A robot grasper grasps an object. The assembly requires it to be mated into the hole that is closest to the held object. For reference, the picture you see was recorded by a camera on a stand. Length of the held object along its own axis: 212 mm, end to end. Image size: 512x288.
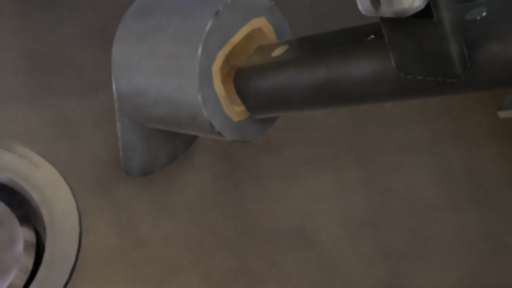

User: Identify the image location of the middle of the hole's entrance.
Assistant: (249, 68)
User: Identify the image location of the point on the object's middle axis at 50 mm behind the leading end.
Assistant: (364, 63)
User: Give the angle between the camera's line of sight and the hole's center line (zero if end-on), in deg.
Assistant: 50°
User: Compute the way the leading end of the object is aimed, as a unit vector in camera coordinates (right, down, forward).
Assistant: [-0.66, 0.06, 0.75]
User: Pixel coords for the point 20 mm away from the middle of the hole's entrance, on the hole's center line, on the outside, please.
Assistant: (292, 73)
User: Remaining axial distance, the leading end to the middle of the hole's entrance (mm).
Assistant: 5 mm
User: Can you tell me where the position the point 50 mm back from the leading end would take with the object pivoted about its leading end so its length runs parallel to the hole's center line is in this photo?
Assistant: (377, 95)
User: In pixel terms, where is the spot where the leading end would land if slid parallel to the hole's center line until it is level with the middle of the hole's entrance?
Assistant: (250, 79)
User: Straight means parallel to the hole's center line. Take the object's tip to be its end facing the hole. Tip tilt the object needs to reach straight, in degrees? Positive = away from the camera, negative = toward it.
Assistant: -9°
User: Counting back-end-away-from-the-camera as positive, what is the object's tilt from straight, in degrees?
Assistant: -9 degrees
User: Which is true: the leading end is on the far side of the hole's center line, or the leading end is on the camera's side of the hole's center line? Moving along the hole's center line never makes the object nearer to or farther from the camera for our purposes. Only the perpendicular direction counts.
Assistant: far side
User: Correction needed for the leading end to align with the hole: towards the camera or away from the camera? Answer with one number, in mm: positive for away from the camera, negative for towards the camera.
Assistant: -2
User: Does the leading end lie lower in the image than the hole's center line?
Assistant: yes
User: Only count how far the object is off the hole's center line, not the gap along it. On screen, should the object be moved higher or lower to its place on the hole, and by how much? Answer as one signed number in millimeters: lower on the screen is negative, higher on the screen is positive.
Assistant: +4 mm
